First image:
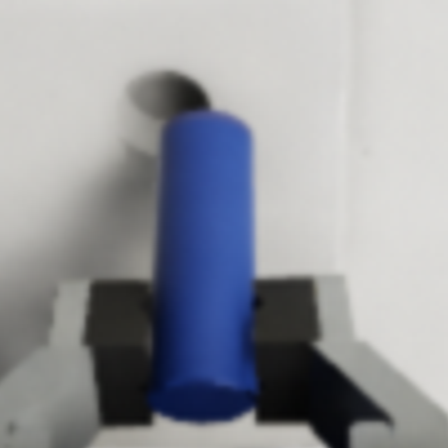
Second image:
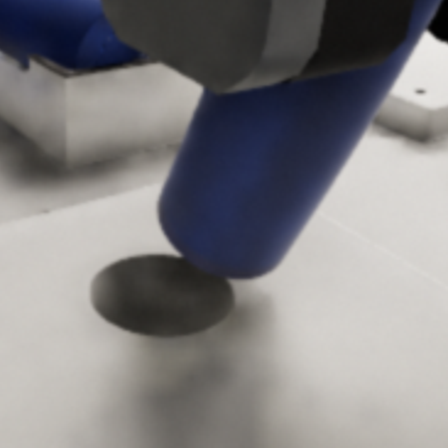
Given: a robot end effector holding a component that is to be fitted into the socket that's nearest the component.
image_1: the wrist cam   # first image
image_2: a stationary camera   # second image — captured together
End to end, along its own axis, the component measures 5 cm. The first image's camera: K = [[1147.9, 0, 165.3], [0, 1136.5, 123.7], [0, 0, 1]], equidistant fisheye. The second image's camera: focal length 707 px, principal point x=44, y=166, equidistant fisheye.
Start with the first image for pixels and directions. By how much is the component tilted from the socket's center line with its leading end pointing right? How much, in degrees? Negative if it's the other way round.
-3
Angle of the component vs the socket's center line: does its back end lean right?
yes
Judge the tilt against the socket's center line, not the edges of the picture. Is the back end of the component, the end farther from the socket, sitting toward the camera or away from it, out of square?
Away from it
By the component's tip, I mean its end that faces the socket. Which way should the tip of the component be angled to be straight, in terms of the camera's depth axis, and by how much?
Away from the camera, 25°
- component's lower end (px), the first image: x=206, y=137
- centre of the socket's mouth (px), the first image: x=163, y=114
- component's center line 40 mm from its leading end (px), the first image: x=202, y=345
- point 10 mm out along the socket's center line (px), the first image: x=160, y=140
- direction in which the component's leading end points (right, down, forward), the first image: [0.03, -0.79, 0.61]
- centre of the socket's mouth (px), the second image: x=161, y=291
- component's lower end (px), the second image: x=223, y=223
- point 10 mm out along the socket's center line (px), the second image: x=166, y=215
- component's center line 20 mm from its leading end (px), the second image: x=291, y=94
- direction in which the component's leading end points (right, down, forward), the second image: [-0.16, 0.68, 0.72]
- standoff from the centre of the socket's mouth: 7.3 mm
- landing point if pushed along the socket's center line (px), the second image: x=217, y=276
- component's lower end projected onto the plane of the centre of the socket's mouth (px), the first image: x=207, y=118
